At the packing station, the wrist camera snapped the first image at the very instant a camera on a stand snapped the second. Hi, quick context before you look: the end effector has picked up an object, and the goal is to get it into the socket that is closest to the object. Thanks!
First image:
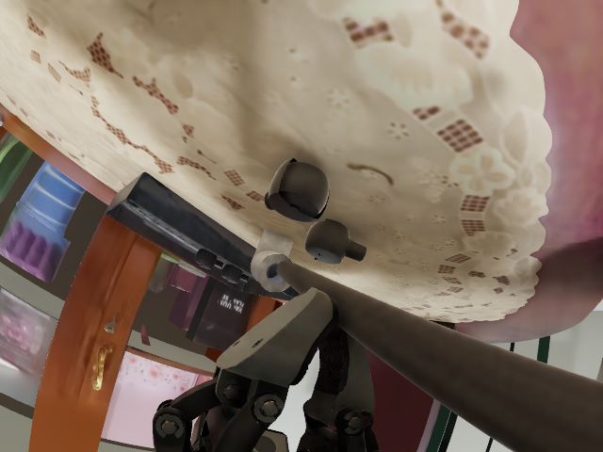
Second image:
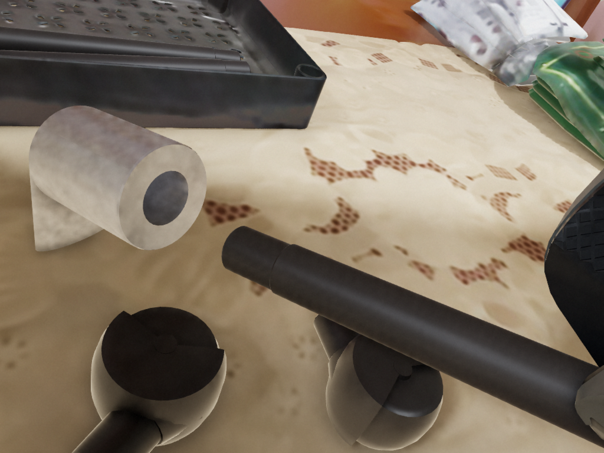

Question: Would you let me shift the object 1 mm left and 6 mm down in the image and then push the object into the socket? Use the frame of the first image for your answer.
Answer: No. Swing the object's tail end 3.1° right, pivoting on its leading end. Then make that move, and guide it straight in.
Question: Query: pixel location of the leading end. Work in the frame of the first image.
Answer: (285, 269)
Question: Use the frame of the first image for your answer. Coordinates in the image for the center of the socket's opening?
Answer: (276, 273)
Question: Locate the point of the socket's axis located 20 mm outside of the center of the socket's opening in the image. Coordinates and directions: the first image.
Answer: (282, 276)
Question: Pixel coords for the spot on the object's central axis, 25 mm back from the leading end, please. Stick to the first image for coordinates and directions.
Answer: (292, 273)
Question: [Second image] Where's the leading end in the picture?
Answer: (235, 247)
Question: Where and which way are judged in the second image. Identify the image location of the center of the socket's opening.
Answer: (166, 198)
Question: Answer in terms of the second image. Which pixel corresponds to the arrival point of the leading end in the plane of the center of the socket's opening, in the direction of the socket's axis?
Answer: (172, 214)
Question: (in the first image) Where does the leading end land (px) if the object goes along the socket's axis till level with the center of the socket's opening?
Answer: (277, 265)
